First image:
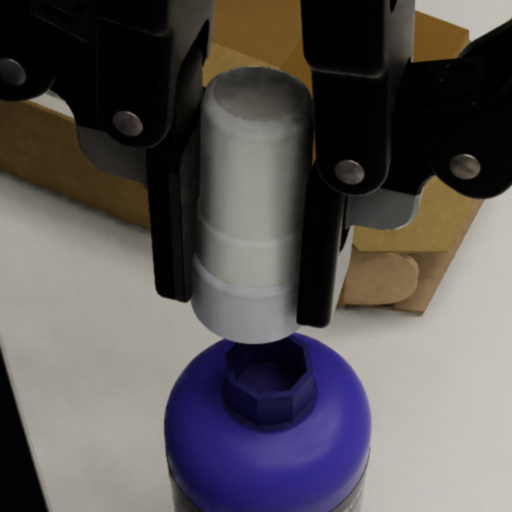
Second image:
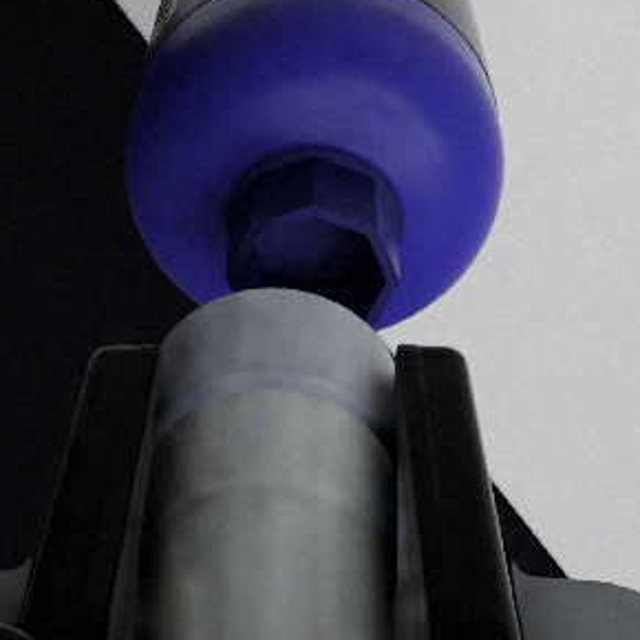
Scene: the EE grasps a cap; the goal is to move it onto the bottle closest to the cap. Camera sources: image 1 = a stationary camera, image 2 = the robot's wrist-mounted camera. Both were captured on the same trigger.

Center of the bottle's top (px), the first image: (269, 362)
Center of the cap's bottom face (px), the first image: (253, 299)
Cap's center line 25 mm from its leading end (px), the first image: (255, 208)
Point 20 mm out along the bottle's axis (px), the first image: (269, 306)
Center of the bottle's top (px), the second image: (312, 278)
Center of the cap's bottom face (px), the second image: (273, 393)
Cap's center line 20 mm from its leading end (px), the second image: (268, 532)
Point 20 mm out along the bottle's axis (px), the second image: (310, 394)
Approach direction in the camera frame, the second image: [0.04, -0.47, 0.88]
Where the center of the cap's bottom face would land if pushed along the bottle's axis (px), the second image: (279, 273)
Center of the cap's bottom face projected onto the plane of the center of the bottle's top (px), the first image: (254, 357)
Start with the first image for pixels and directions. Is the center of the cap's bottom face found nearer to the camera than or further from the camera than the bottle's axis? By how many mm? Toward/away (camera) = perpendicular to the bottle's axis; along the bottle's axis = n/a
Further, 1.5 mm
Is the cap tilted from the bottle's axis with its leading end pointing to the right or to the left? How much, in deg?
Left, 2°
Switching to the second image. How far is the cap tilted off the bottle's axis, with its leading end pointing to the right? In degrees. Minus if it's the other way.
0
